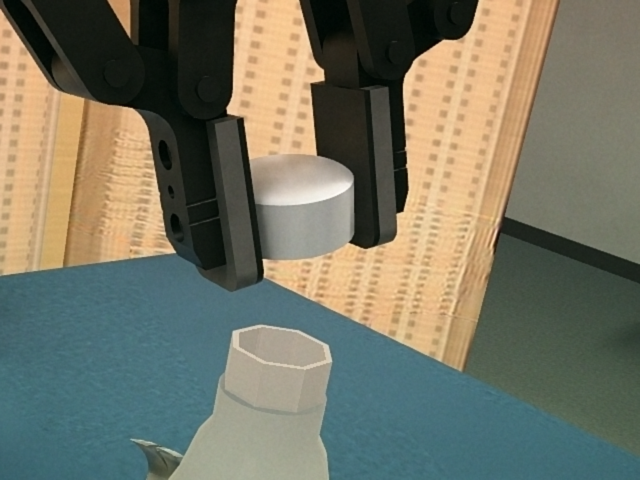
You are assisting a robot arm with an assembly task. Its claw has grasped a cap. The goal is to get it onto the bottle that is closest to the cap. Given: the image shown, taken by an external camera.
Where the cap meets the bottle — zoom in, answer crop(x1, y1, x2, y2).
crop(130, 150, 400, 420)
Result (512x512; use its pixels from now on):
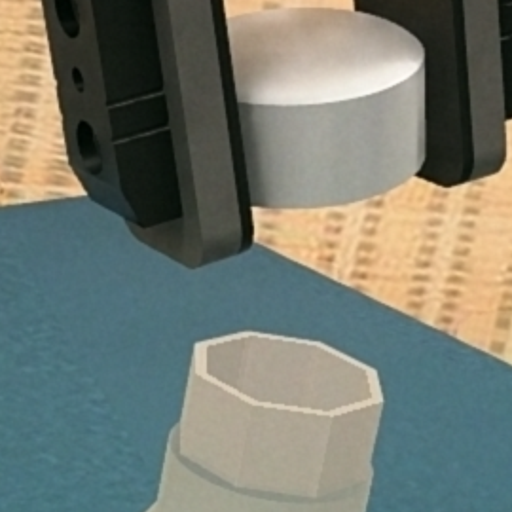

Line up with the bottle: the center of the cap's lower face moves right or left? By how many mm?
3.6 mm right

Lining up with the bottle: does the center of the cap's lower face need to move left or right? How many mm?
3.6 mm right

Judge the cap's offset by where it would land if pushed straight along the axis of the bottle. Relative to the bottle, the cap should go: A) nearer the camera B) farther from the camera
A

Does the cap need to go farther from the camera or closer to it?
Closer to the camera, by 4.9 mm.

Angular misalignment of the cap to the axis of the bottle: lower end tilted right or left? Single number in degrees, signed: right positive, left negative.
12

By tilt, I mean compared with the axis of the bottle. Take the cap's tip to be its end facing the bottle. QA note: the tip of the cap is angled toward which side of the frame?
Right

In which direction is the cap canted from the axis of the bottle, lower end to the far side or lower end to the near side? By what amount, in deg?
10° to the far side

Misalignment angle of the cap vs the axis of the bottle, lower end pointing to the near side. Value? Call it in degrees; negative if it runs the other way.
-10
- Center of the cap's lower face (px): [301, 154]
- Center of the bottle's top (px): [288, 372]
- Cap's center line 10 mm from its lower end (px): [298, 78]
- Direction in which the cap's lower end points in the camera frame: [0.02, 0.91, 0.42]
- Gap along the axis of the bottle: 26.4 mm
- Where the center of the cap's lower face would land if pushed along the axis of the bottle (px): [262, 352]
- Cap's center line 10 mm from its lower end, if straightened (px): [316, 76]
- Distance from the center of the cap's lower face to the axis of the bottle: 6.1 mm
